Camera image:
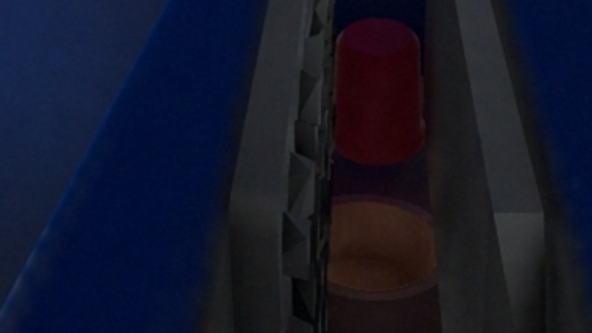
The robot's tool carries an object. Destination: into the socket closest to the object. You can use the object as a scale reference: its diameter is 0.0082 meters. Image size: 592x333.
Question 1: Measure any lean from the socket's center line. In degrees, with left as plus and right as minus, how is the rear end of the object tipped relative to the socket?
+3°

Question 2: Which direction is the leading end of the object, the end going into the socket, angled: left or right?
right

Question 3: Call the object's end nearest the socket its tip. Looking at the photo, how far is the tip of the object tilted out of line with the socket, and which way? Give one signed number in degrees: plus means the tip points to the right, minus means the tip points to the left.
3°

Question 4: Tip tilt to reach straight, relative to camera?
5° toward the camera.

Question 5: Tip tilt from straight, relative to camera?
5° away from the camera.

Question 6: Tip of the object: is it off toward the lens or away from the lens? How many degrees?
Away from the lens, 5°

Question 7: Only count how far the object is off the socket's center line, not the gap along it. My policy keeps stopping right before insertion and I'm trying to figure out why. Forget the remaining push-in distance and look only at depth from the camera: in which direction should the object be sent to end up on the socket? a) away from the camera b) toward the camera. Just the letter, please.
b
